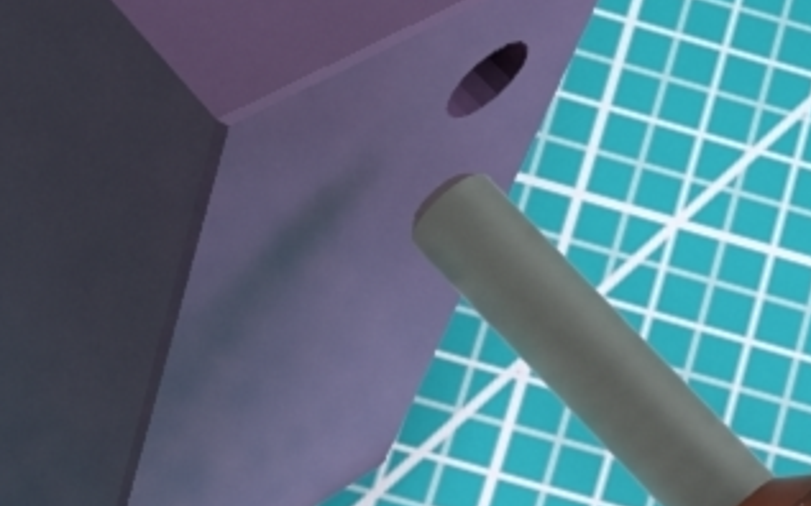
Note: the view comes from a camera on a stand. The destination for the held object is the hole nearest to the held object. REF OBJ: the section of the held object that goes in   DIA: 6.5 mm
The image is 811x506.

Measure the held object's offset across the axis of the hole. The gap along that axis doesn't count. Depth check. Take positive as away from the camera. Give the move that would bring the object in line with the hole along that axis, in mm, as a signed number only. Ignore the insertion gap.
+4.8
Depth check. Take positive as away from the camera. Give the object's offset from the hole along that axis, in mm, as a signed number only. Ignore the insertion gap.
-4.8
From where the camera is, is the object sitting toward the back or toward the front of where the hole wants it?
front
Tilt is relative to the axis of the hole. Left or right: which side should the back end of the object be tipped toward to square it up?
Left
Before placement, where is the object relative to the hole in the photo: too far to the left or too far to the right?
It's too far to the left.
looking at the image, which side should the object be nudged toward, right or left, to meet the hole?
right
